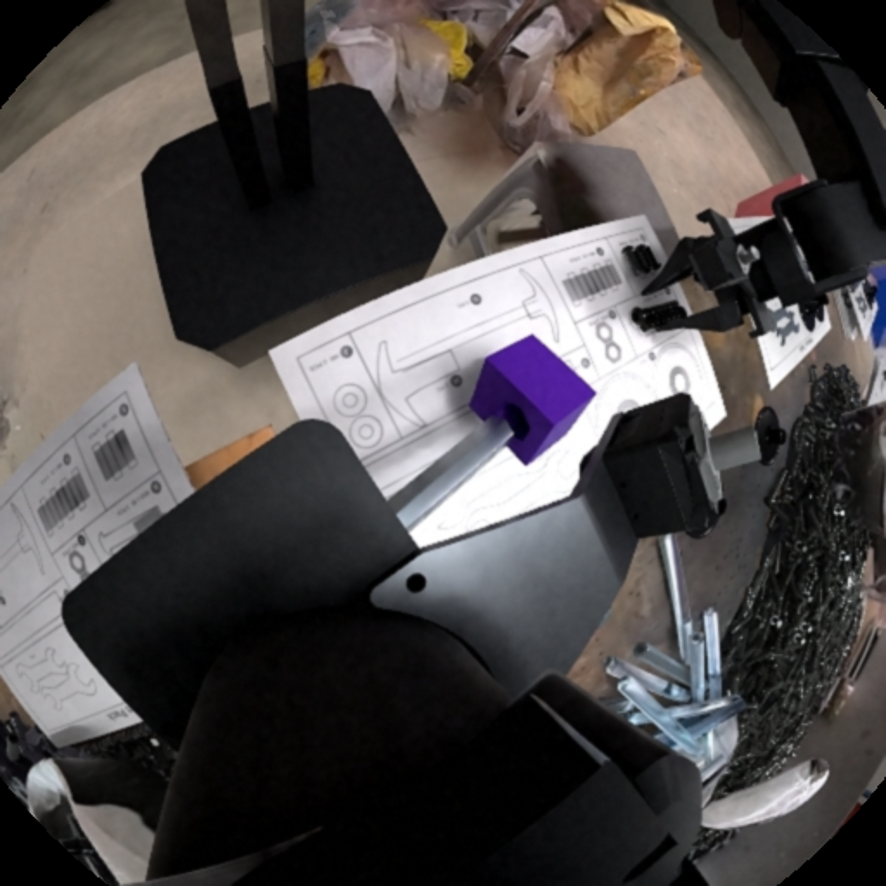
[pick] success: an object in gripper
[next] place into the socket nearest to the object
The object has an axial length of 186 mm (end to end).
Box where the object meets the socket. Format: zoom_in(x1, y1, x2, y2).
zoom_in(360, 330, 540, 510)
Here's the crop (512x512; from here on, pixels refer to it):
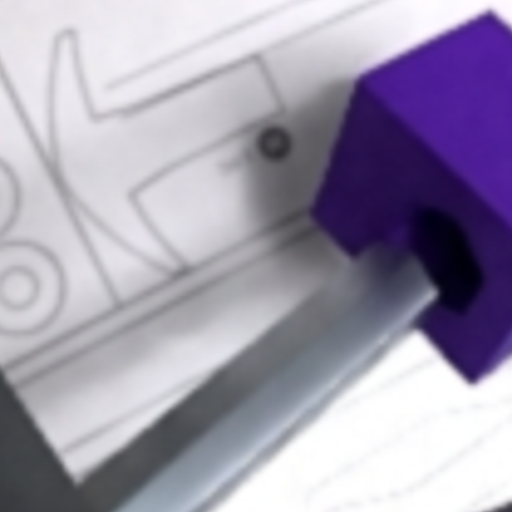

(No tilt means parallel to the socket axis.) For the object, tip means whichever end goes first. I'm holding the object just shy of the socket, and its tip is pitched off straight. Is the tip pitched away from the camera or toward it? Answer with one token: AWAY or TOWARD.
AWAY

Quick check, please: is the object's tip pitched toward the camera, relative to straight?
No

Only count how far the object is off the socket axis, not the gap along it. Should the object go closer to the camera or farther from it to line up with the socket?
Closer

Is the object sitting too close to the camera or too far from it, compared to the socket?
Too far

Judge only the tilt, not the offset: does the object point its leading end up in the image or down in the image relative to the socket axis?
up

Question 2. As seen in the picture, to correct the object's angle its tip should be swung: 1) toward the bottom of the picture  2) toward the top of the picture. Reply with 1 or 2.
1

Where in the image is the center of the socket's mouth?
[434, 256]

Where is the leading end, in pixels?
[400, 281]

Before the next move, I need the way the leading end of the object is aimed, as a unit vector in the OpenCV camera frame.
[0.69, -0.54, 0.49]

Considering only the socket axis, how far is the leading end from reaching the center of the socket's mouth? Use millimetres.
4.6 mm

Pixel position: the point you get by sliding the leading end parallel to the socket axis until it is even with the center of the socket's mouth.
[417, 270]

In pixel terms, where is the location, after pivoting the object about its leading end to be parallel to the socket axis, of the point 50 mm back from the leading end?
[195, 417]
